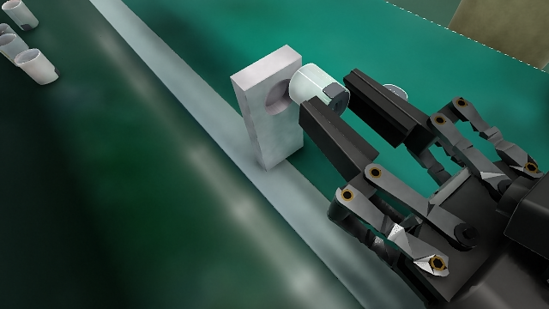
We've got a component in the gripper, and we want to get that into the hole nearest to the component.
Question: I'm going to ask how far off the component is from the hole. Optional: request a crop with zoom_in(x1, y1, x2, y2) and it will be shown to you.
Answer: zoom_in(230, 20, 360, 150)
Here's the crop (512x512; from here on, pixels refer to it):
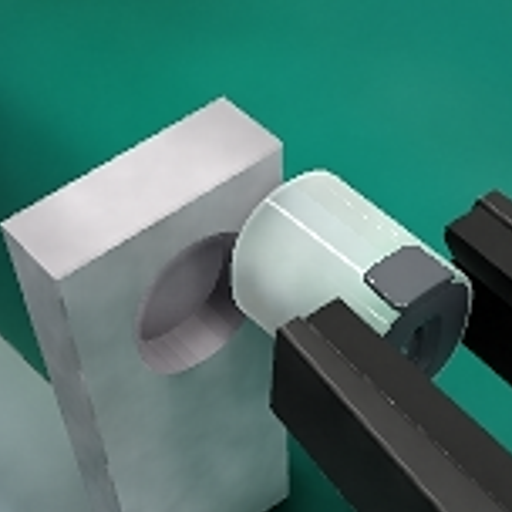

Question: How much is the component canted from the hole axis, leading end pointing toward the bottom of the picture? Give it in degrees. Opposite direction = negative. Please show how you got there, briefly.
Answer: Leading end at [286, 244]
30 mm back along its center line: [397, 334]
If it were straight, that would be at [395, 335]
The difference has a component of 2.7 px toward the top of the picture
At about 5.9 px/mm, that's 2.7 / 5.9 = 0.5 mm
Its rear end leans asin(0.5 / 30) = 1° that way, so its leading end points toward the bottom of the picture
Final answer: 1

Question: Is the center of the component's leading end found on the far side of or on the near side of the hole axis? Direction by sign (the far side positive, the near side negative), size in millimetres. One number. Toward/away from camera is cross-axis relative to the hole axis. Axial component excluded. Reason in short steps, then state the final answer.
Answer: Leading end at [286, 244], hole at [198, 306]
Gap along the axis ≈ 0.3 mm
Pushed straight in, it lands at [285, 244]
Its miss has a component of 27.0 px to the far side
Scale that way ≈ 3.07 px/mm
Offset = 27.0 / 3.07 = 8.8 mm
Final answer: 8.8
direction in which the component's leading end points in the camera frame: [-0.60, -0.65, 0.47]
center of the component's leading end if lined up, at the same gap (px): [199, 307]
